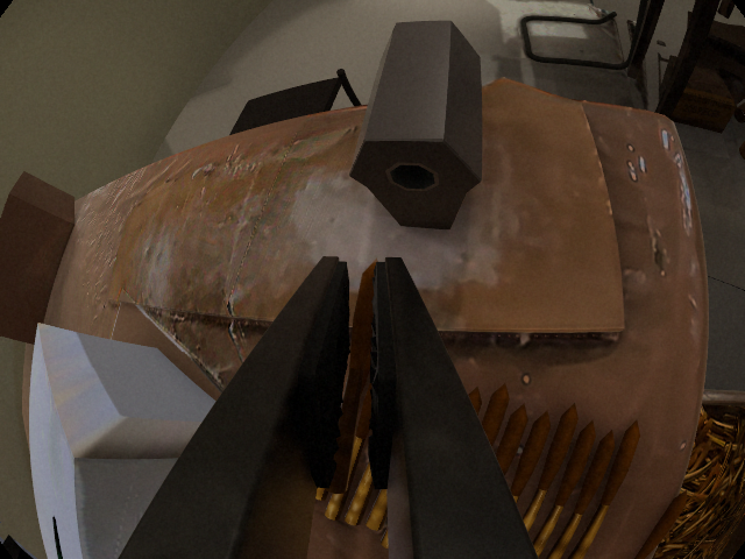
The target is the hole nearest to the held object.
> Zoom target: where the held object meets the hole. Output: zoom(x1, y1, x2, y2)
zoom(250, 110, 560, 420)
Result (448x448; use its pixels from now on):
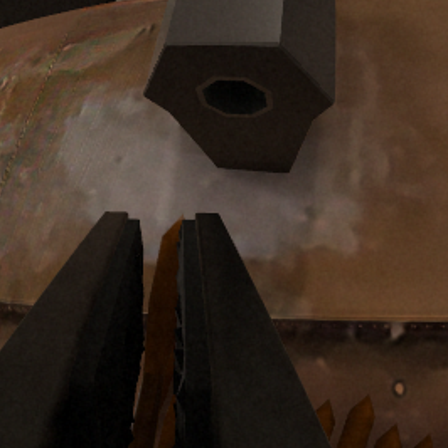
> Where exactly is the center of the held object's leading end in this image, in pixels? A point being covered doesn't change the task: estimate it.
(182, 213)
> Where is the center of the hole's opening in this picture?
(234, 98)
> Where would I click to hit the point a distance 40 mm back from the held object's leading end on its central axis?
(145, 424)
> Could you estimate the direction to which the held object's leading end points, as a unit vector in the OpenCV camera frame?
[0.17, -0.97, 0.14]
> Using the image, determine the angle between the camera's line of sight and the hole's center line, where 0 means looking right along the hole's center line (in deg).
58°
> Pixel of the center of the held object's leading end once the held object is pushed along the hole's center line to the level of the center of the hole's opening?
(201, 114)
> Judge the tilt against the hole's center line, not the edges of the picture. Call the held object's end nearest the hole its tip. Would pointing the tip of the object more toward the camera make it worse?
Yes
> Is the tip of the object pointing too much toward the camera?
Yes
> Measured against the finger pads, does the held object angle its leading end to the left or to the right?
right
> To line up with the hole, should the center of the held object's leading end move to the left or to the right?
right
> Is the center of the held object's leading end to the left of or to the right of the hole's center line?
left
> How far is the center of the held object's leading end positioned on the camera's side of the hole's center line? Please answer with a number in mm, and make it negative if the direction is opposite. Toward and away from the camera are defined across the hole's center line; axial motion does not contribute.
-8
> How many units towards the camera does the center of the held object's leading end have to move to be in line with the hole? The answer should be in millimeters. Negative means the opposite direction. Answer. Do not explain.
+8
